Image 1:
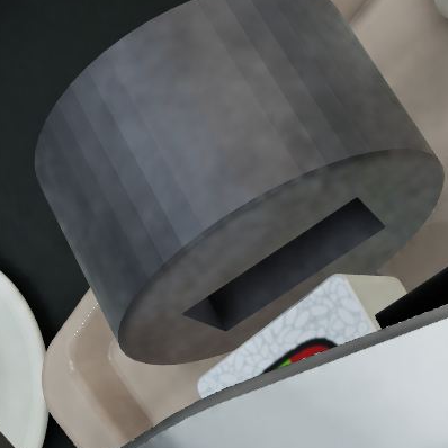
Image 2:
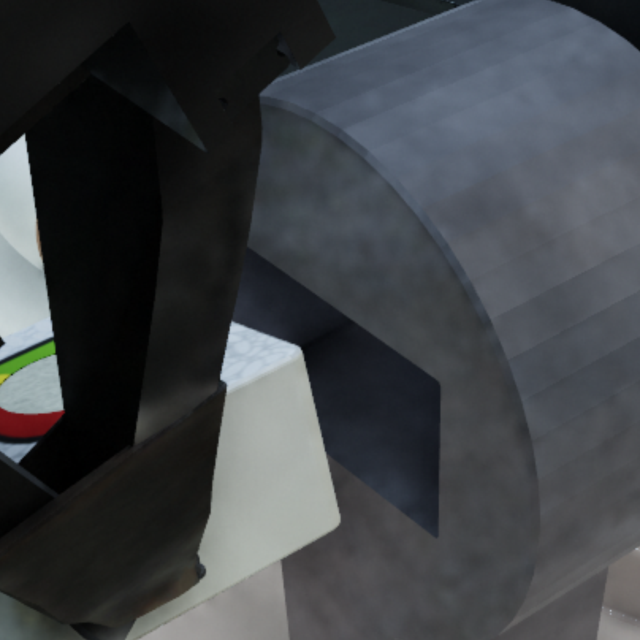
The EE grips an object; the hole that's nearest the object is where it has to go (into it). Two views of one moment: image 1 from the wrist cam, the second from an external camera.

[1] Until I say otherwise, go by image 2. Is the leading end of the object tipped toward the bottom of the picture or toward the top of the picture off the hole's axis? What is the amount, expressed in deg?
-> 0 deg

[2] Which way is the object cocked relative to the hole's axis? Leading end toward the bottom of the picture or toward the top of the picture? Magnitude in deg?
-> 0 deg

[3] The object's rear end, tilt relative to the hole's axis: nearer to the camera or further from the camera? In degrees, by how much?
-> Further, 1 deg

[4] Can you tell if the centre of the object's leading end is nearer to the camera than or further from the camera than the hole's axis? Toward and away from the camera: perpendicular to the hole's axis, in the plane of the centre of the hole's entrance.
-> Further

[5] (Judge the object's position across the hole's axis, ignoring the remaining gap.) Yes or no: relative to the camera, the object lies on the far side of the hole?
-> Yes

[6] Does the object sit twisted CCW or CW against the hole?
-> It sits twisted 16° CCW.

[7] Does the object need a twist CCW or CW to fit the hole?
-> It needs a 16° twist CW.

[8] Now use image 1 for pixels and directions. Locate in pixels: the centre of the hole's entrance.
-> (286, 269)

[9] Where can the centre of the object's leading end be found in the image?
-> (292, 326)

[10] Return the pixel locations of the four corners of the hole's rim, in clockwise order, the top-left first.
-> (180, 314), (357, 196), (386, 227), (226, 331)

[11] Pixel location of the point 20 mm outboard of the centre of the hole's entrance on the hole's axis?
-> (338, 358)

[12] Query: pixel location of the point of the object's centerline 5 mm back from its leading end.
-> (305, 349)

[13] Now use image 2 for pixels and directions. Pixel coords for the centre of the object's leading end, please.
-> (233, 395)

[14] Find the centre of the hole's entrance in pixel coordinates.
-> (329, 381)

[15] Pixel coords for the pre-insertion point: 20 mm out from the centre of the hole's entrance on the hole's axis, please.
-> (186, 453)

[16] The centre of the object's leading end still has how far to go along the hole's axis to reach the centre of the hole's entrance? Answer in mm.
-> 10.4 mm

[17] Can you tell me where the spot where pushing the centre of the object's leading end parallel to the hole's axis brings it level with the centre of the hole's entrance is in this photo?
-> (305, 360)

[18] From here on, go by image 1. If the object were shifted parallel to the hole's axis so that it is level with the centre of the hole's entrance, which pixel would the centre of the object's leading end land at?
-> (266, 280)
